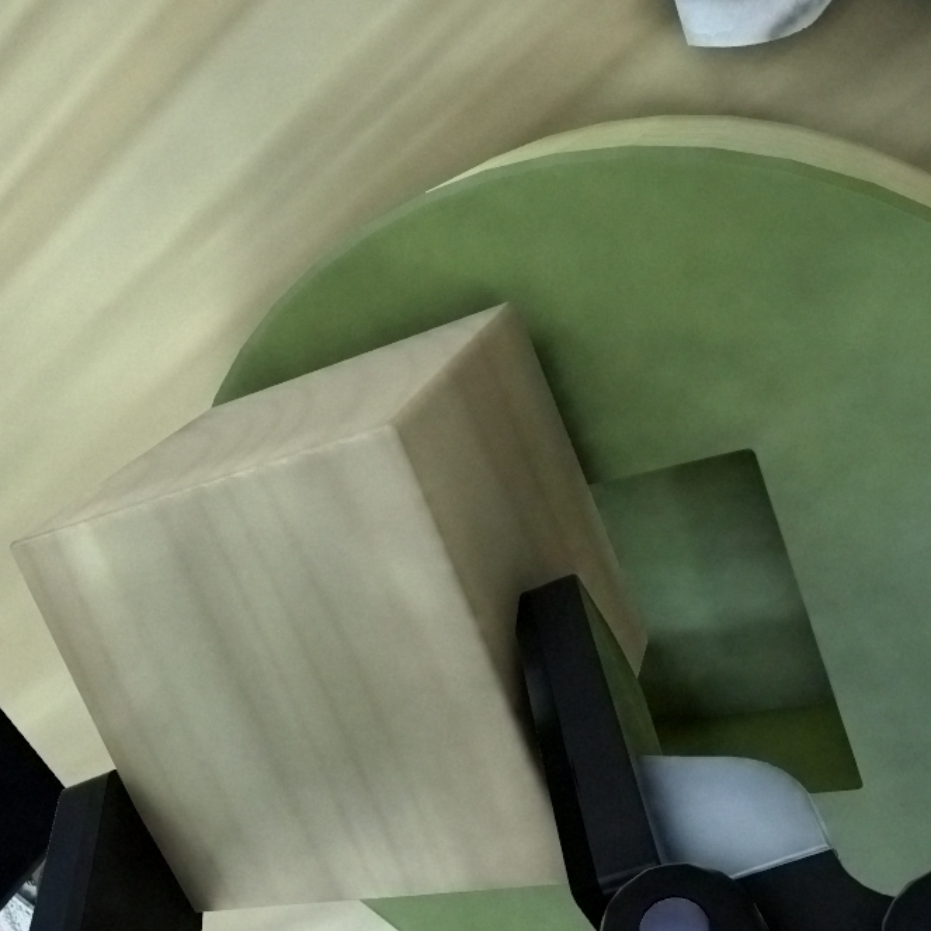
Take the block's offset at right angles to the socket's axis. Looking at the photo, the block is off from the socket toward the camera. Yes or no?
Yes
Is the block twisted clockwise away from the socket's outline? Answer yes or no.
No
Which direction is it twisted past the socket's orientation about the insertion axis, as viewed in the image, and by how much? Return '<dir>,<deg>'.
counterclockwise,2
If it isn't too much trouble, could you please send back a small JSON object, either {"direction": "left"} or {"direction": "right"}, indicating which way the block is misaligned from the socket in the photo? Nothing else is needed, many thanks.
{"direction": "left"}
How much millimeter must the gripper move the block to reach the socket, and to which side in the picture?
34 mm to the right
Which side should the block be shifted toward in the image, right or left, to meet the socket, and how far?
Right, 34 mm
